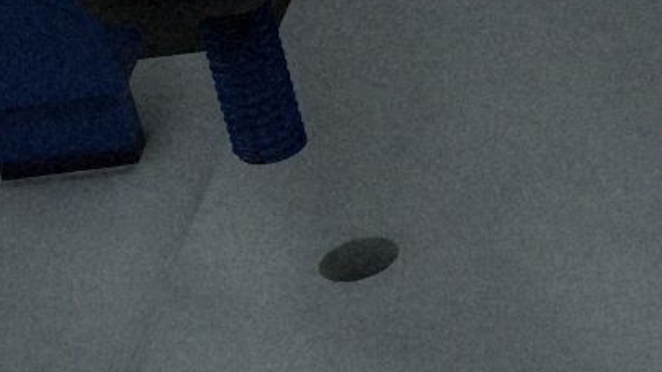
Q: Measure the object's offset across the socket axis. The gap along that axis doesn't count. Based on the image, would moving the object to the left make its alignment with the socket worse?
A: Yes
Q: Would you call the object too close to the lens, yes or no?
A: Yes
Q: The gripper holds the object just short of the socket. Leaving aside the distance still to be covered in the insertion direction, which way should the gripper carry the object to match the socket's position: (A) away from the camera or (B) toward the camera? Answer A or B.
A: A
